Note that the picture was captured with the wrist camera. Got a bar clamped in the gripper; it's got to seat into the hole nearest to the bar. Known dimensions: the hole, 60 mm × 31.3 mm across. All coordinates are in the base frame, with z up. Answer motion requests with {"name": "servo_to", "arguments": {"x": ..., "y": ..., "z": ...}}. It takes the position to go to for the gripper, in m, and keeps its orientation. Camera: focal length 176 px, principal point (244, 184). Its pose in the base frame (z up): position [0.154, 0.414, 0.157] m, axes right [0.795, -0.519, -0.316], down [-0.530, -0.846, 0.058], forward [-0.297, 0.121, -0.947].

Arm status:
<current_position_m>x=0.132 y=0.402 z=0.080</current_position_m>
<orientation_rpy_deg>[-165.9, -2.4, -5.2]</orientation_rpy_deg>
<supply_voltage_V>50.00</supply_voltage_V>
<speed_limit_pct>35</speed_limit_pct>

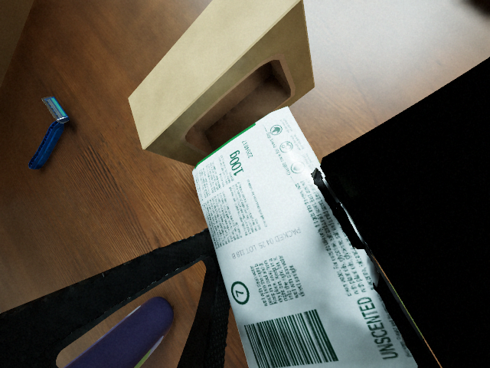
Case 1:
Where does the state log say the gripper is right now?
x=0.132 y=0.402 z=0.080
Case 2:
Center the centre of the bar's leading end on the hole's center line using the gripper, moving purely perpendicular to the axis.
{"name": "servo_to", "arguments": {"x": 0.138, "y": 0.402, "z": 0.080}}
